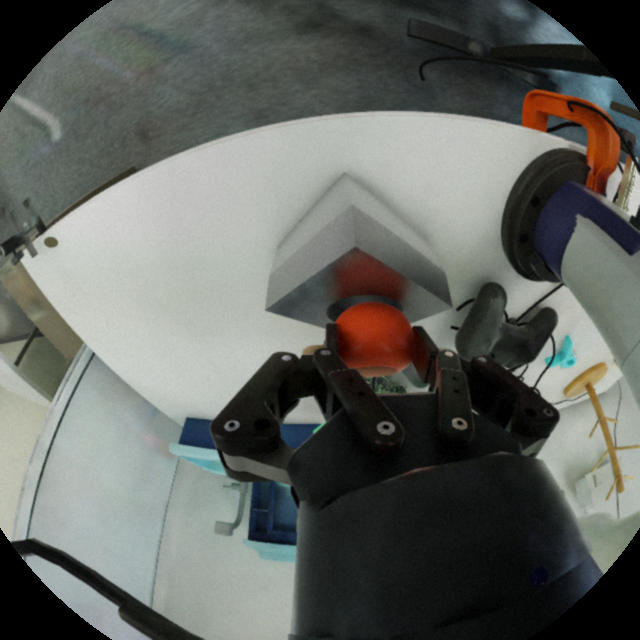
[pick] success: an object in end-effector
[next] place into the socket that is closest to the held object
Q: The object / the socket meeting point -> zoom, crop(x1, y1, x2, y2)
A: crop(300, 230, 470, 400)
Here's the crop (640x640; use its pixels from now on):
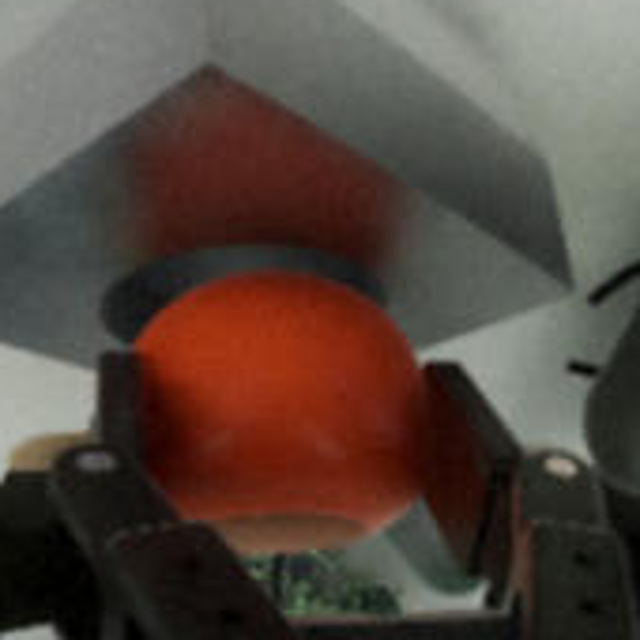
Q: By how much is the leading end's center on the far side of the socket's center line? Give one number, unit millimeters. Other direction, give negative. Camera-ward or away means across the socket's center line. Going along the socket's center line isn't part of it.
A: -4
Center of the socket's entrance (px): (244, 312)
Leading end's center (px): (267, 306)
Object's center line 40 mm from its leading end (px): (274, 513)
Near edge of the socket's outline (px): (238, 244)
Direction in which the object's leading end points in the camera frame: [0.04, -0.91, 0.41]
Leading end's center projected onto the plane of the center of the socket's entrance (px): (267, 302)
